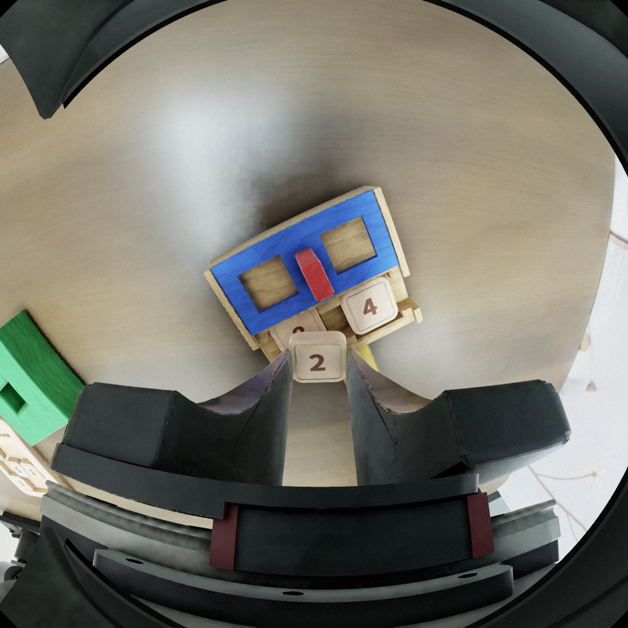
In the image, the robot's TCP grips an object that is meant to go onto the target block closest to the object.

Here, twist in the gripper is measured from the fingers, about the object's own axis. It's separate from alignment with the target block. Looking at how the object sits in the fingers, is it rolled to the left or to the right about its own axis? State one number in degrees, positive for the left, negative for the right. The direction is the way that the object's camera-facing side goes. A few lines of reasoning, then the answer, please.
Across its leading end, its midline runs from (291, 354) to (345, 352)
Square in the fingers, that would run from (291, 353) to (345, 352)
So it's rolled about 1° to the left
Answer: 1
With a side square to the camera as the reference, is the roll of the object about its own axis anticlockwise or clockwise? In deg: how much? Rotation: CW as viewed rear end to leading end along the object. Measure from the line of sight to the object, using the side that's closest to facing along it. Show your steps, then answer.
Across its leading end, its midline runs from (291, 354) to (345, 352)
Square to the camera, that would run from (291, 352) to (345, 353)
So it's rolled about 3° anticlockwise
Answer: anticlockwise, 3 degrees
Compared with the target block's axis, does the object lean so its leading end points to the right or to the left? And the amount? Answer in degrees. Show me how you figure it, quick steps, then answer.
Leading end at (318, 353)
10 mm back along its center line: (318, 365)
If it were straight, that would be at (322, 364)
The difference has a component of 4.1 px to the left
At about 2.05 px/mm, that's 4.1 / 2.05 = 2.0 mm
Its rear end leans asin(2.0 / 10) = 12° that way, so its leading end points to the right
Answer: right, 12 degrees
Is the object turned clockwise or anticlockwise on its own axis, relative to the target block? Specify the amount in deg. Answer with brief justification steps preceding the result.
Across its leading end, its midline runs from (291, 354) to (345, 352)
Matched to the target block, that would run from (294, 361) to (344, 344)
So it's rolled about 21° clockwise
Answer: clockwise, 21 degrees
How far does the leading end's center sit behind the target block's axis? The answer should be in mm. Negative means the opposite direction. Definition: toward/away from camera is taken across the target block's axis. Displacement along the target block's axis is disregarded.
4.5
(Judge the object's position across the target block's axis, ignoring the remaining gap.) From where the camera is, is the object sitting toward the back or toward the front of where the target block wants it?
back
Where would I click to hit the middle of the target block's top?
(299, 334)
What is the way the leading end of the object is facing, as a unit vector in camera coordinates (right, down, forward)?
[0.02, -0.51, 0.86]
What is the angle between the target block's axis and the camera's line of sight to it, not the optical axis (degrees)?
30 degrees
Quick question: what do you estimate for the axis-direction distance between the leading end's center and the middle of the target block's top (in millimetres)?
16.1 mm
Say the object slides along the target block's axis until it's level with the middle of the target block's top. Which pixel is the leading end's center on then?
(313, 337)
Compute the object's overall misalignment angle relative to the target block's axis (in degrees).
12 degrees
